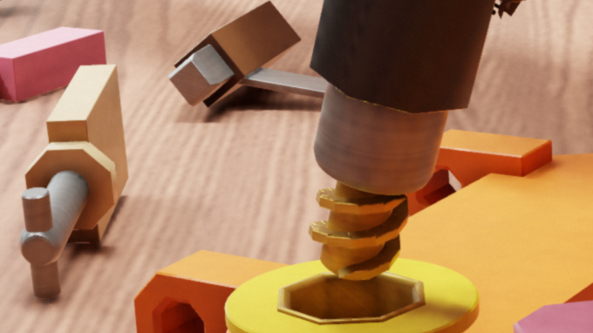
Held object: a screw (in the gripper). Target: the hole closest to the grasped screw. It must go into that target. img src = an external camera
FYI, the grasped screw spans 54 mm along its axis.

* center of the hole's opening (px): (351, 294)
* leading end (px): (348, 264)
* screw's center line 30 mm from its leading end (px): (396, 61)
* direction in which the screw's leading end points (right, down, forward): [-0.18, 0.91, 0.37]
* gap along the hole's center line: 4 mm
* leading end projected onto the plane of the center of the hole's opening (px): (350, 294)
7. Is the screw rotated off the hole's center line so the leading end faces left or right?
left
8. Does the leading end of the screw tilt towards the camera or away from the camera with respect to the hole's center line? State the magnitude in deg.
away, 10 deg
